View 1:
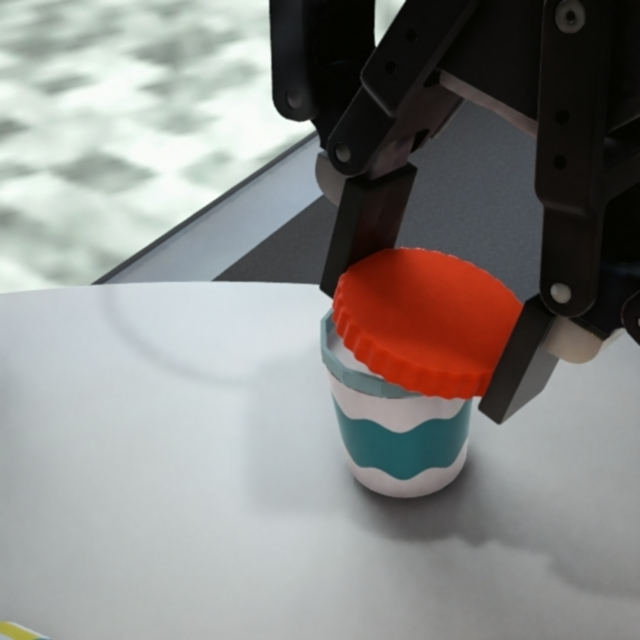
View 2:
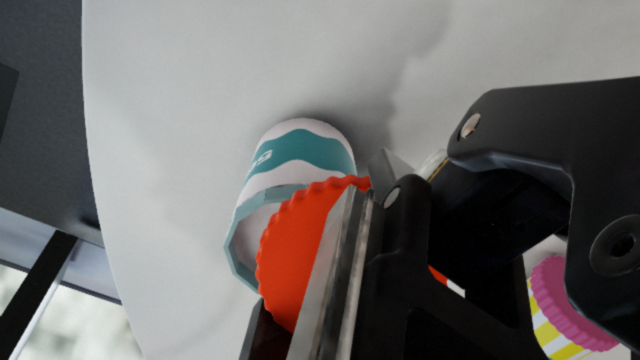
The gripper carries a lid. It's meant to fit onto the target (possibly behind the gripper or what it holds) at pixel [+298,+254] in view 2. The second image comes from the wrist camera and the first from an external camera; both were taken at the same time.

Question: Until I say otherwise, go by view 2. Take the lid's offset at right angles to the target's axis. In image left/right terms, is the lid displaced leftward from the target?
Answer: No

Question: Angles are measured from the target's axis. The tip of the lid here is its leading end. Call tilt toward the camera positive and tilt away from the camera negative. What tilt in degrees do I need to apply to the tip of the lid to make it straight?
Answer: +17°

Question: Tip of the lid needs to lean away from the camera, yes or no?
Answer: No

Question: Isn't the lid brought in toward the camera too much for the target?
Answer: Yes

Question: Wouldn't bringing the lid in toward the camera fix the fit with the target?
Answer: No

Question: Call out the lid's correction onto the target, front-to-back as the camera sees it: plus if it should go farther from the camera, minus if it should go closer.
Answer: +9.4 mm
